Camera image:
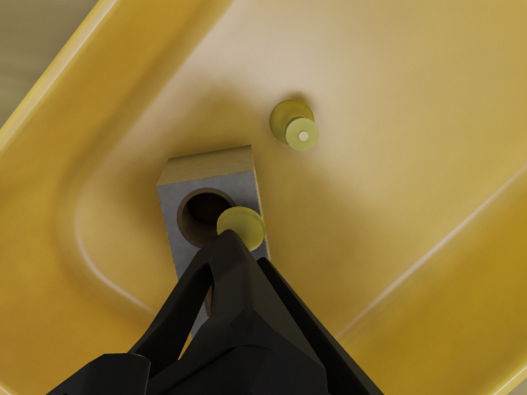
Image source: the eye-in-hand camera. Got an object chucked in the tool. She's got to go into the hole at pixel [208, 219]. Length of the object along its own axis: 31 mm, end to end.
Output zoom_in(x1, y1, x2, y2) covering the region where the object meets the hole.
zoom_in(150, 100, 350, 300)
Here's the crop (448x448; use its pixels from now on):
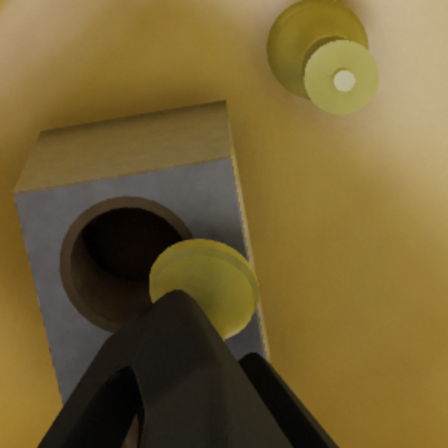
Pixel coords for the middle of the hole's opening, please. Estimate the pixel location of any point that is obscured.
[130, 267]
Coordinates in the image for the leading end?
[204, 283]
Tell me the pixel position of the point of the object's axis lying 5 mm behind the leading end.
[201, 306]
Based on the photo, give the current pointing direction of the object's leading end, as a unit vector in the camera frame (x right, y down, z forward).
[0.06, -0.61, 0.79]
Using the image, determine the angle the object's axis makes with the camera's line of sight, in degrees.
41
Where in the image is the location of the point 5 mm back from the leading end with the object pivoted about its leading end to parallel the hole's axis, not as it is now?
[204, 296]
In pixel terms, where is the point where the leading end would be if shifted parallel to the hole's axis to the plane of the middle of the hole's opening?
[204, 264]
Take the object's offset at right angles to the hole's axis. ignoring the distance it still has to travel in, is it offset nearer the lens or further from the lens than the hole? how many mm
nearer the lens, 1.1 mm
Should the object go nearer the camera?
No
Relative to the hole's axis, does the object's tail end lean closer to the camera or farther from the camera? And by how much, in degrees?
20° farther
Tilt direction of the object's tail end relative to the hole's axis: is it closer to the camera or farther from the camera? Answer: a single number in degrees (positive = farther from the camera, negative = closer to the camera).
20
